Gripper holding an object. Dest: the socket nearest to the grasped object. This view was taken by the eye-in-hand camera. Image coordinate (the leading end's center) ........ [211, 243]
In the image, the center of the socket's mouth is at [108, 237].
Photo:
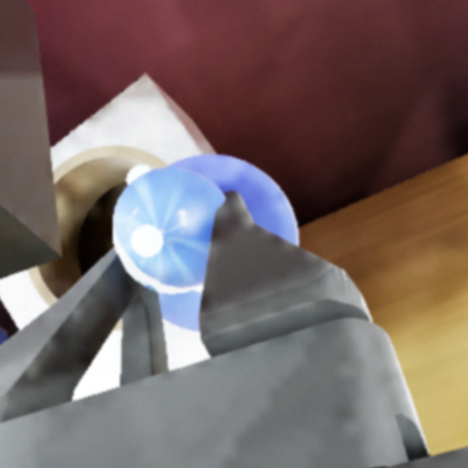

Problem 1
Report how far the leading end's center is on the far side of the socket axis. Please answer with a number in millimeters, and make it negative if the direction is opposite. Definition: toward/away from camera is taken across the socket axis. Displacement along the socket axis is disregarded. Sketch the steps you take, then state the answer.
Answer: Leading end at [211, 243], socket at [108, 237]
Gap along the axis ≈ 9.1 mm
Pushed straight in, it lands at [219, 246]
Its miss has a component of 107.4 px toward the camera
Scale that way ≈ 3.48 px/mm
Offset = 107.4 / 3.48 = 30.9 mm
So: -30.9
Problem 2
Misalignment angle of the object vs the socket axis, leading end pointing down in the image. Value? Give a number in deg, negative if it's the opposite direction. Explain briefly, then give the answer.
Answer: Leading end at [211, 243]
50 mm back along its center line: [153, 237]
If it were straight, that would be at [154, 218]
The difference has a component of 18.0 px down in the image
At about 5.09 px/mm, that's 18.0 / 5.09 = 3.5 mm
Its back end leans asin(3.5 / 50) = 4° that way, so its leading end points up in the image
So: -4
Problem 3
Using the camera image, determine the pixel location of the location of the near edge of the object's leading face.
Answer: [294, 272]
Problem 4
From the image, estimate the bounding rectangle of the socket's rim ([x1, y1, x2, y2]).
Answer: [33, 156, 188, 319]
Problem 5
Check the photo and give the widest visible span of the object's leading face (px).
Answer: 175
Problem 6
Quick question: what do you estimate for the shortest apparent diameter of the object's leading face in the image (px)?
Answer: 169
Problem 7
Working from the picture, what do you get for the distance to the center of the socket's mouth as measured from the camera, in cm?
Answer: 22.0 cm
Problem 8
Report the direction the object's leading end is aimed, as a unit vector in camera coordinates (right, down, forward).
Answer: [0.26, 0.03, 0.97]
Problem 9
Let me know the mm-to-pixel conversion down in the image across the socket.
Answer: 3.6
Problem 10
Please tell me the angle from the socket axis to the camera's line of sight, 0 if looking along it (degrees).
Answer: 21
